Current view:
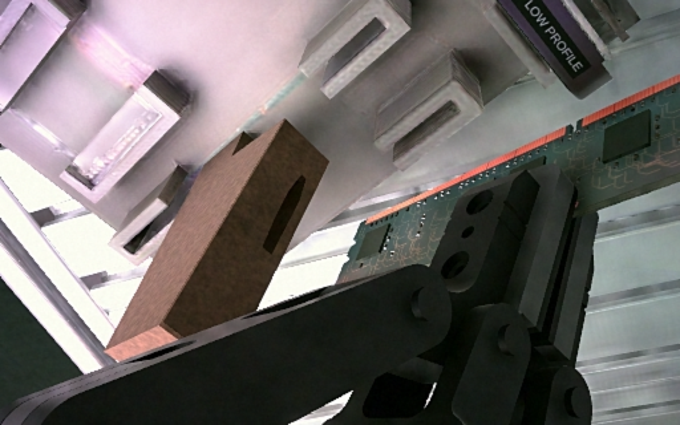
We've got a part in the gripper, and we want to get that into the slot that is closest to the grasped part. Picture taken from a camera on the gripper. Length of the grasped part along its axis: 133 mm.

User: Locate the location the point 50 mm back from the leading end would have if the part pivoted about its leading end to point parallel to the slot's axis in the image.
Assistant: (487, 199)

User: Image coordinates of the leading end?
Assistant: (346, 260)

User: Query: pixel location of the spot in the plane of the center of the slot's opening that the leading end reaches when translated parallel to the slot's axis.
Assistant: (320, 272)

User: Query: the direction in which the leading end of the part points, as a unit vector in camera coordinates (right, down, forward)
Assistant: [-0.65, 0.33, 0.68]

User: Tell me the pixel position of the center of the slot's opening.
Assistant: (286, 211)

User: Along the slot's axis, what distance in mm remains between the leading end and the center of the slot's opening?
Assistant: 11.8 mm

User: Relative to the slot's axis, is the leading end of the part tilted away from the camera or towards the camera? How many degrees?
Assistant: away, 1.5°

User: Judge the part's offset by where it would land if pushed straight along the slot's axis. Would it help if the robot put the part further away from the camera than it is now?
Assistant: No

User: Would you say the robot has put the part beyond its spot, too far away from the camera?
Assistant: Yes

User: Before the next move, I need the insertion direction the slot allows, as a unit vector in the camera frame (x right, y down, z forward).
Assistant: [-0.67, 0.34, 0.66]

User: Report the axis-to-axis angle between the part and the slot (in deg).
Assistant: 1.6°
